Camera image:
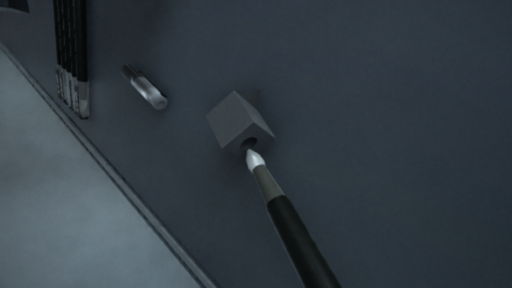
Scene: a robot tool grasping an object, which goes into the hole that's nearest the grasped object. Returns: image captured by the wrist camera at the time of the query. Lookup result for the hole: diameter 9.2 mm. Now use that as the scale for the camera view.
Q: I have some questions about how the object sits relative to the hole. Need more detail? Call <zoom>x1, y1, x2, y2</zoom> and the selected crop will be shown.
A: <zoom>190, 110, 290, 210</zoom>
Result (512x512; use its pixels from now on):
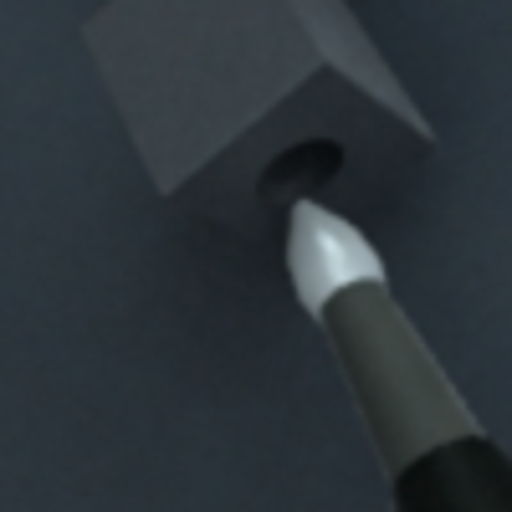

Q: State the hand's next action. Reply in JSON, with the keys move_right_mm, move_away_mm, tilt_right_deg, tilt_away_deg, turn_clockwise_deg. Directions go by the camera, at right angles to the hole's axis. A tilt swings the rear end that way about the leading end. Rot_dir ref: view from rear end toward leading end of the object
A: {"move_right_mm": 1.6, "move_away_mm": -2.5, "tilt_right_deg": 1, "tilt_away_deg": 10, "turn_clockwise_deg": 0}
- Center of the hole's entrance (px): (300, 172)
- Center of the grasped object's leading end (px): (301, 208)
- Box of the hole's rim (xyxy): [255, 138, 343, 204]
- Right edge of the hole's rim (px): (342, 148)
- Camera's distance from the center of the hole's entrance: 12.0 cm
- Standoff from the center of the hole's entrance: 2 mm
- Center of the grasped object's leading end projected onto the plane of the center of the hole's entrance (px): (292, 192)
